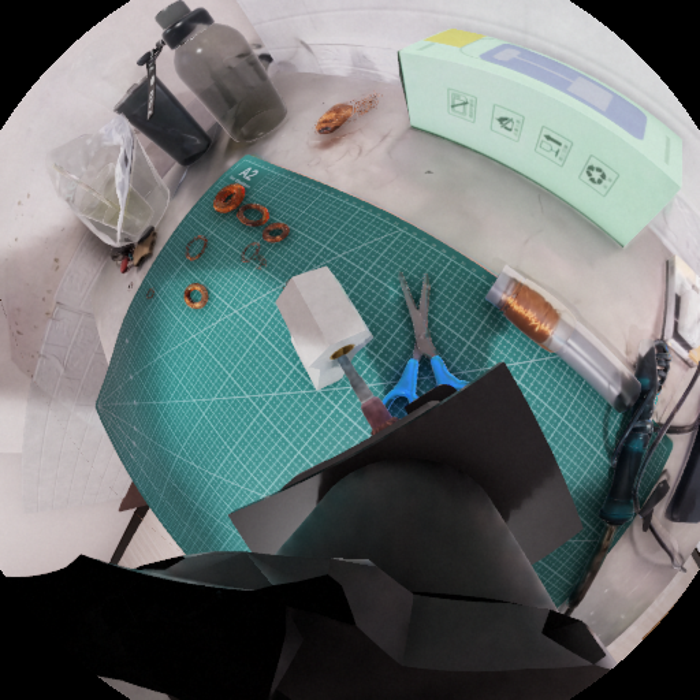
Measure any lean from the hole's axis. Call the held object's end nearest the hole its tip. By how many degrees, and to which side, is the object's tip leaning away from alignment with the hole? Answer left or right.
2 degrees, left
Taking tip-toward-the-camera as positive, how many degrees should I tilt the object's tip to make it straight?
-7 degrees
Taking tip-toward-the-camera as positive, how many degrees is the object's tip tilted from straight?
7 degrees
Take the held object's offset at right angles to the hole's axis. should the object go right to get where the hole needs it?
yes
